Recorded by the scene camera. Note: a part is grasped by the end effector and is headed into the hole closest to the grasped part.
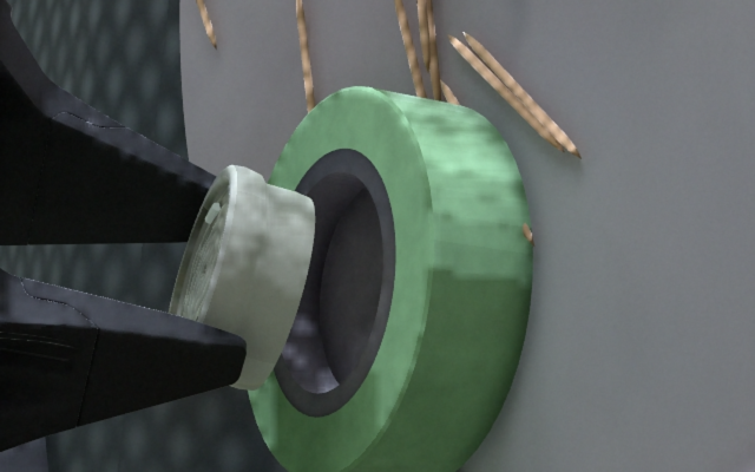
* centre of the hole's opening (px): (326,281)
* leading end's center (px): (279,293)
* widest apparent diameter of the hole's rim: 223 px
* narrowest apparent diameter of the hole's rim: 103 px
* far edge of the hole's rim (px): (278,276)
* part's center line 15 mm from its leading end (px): (217,275)
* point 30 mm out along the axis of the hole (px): (209,266)
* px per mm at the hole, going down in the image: 4.3
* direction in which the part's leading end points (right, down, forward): [0.92, 0.28, 0.25]
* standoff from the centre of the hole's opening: 10 mm
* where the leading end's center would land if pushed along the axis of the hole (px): (317,298)
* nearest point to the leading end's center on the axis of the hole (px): (287,276)
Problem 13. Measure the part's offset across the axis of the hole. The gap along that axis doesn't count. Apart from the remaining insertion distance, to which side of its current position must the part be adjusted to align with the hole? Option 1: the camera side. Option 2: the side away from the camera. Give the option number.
1
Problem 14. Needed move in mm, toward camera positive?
3 mm
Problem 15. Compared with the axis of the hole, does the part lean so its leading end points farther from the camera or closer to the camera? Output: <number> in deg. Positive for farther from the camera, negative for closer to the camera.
-14
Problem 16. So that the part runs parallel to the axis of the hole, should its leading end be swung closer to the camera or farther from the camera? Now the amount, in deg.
14° farther
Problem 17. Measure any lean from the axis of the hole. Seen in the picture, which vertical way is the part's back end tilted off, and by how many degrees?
Up, 9°
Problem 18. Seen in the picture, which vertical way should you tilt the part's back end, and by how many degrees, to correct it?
Down, 9°
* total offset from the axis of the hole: 5 mm
